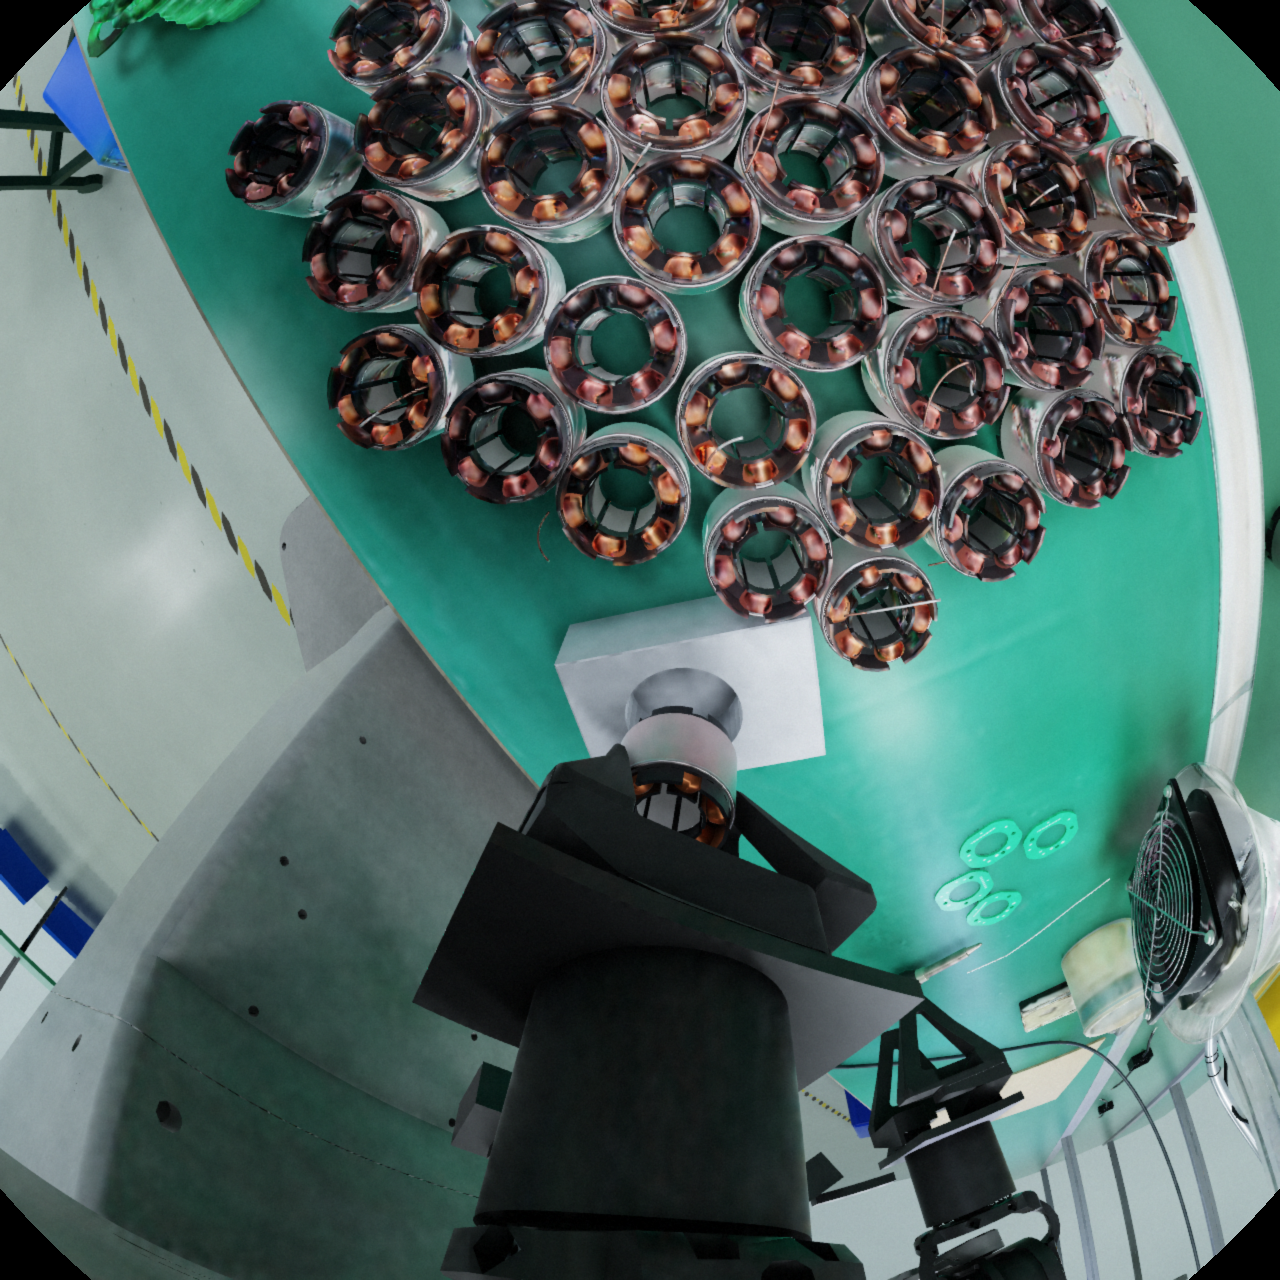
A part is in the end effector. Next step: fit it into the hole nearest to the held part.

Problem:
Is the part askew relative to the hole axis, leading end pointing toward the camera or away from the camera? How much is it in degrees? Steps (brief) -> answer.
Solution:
If it were straight, the part would be seen about 40° from end-on
It's seen about 38° from end-on
Its tail end leans 40 - 38 = 2° toward the camera, so its leading end points away from the camera
So: away, 2°

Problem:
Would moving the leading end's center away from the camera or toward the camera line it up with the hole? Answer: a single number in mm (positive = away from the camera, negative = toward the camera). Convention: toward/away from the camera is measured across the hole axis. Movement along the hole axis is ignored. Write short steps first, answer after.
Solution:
Leading end at (679, 749), hole at (683, 717)
Gap along the axis ≈ 12.4 mm
Pushed straight in, it lands at (680, 729)
Its miss has a component of 12.2 px away from the camera
Scale that way ≈ 2.0 px/mm
Offset = 12.2 / 2.0 = 6.1 mm
So: -6.1

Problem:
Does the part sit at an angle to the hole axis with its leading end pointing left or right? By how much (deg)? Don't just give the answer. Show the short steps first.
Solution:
Leading end at (679, 749)
30 mm back along its center line: (670, 803)
If it were straight, that would be at (677, 805)
The difference has a component of 6.5 px left
At about 2.93 px/mm, that's 6.5 / 2.93 = 2.2 mm
Its tail end leans asin(2.2 / 30) = 4° that way, so its leading end points right
So: right, 4°
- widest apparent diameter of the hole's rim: 117 px
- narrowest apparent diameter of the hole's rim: 94 px
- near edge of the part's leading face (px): (680, 705)
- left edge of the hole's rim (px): (624, 716)
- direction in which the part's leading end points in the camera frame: [0.15, -0.46, 0.88]
